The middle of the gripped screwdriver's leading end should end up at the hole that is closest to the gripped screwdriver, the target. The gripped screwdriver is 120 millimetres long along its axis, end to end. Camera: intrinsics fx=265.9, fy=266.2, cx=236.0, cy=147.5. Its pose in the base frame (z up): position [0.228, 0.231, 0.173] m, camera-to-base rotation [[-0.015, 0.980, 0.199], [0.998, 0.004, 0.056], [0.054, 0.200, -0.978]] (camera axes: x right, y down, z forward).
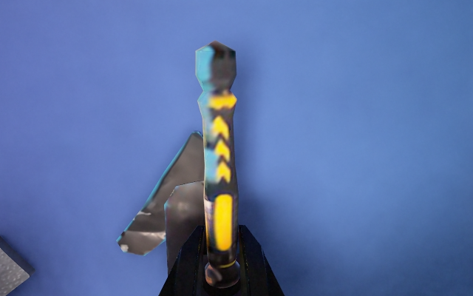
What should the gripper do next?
Tilt the gripped screwdriver's rear end 2° nearer to the camera, pivoting on its leading end. Shift the gripped screwdriver 3 mm further from the camera. Then slide it straight in.
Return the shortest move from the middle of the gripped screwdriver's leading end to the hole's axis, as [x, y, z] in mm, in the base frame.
[-0.7, -0.2, -2.7]
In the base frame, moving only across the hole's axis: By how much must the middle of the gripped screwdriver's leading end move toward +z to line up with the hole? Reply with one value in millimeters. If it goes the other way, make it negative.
-3
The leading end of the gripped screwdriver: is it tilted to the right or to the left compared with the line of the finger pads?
right
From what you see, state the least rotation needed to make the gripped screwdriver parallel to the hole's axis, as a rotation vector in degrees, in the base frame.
[0, 2, 1]
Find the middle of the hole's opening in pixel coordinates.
(222, 283)
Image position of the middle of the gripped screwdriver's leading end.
(222, 277)
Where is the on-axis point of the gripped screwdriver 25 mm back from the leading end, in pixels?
(221, 242)
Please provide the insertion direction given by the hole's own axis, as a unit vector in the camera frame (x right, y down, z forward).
[0.02, 0.89, 0.45]
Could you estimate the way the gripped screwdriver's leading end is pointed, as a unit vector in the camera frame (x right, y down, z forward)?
[0.00, 0.91, 0.42]
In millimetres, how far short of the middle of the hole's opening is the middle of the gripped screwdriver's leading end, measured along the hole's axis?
9 mm
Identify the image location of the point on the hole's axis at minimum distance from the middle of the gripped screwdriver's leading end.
(222, 272)
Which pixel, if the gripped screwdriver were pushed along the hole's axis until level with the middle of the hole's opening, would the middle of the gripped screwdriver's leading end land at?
(223, 287)
